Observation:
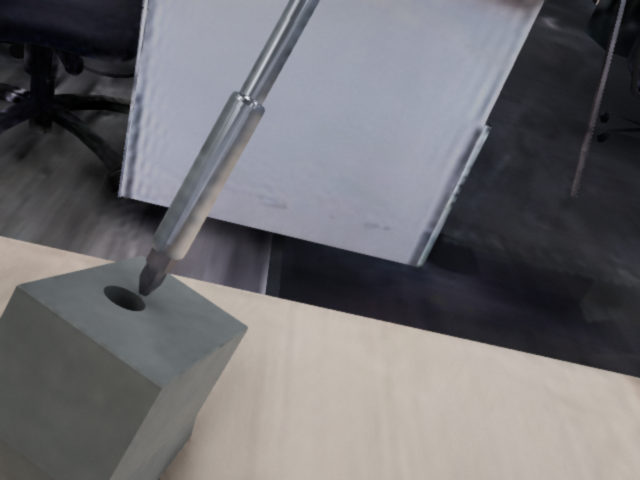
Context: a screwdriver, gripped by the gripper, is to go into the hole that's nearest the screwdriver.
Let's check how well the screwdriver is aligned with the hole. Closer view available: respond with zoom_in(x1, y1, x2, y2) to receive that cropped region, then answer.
zoom_in(80, 200, 230, 350)
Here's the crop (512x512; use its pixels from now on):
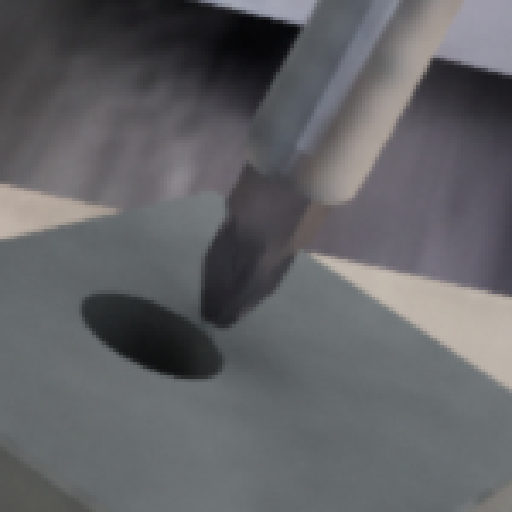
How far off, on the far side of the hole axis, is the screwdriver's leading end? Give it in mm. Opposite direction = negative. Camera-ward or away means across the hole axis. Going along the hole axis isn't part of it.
4.8
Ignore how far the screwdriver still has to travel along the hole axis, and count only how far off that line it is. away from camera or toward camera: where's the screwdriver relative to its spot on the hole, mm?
away from camera, 4.8 mm
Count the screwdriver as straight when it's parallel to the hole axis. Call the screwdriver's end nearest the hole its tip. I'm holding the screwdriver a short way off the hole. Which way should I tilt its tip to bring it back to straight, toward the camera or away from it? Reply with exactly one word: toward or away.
away
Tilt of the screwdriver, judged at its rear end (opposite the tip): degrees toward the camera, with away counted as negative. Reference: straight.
-5°
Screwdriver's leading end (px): (214, 321)
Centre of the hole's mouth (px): (153, 335)
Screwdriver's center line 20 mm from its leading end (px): (330, 109)
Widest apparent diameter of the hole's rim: 155 px
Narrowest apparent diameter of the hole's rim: 63 px
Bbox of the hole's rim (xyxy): [80, 292, 224, 379]
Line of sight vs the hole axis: 66 degrees
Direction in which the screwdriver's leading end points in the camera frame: [-0.50, 0.86, 0.10]
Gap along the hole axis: 1.3 mm
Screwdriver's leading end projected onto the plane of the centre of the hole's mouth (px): (207, 334)
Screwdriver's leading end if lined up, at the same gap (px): (160, 321)
